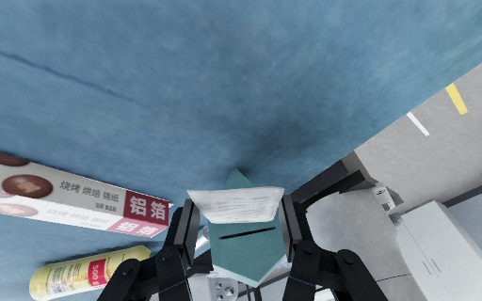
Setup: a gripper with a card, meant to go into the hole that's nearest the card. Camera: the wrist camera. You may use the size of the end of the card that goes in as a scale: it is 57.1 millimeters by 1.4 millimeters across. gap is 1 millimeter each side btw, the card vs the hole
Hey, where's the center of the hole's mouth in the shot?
(247, 233)
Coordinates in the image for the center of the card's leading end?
(242, 222)
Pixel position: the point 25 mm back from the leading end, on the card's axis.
(240, 216)
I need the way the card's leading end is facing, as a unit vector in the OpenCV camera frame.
[0.05, 0.46, 0.89]
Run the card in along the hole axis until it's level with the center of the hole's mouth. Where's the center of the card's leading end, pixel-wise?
(241, 239)
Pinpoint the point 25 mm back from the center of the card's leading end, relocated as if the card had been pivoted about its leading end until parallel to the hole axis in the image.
(242, 210)
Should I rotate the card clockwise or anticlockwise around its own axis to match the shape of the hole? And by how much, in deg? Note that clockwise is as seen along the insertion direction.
9 degrees anticlockwise
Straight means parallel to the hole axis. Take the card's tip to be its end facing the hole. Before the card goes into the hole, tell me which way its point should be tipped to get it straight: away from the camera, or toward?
Toward
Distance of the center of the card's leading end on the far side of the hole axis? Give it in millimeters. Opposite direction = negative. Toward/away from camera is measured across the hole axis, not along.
-8
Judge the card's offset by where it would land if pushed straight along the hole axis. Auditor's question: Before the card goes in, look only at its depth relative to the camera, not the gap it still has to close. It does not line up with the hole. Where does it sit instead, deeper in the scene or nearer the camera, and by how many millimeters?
Nearer the camera, 8 mm
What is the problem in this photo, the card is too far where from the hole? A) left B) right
A
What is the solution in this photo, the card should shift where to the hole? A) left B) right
B
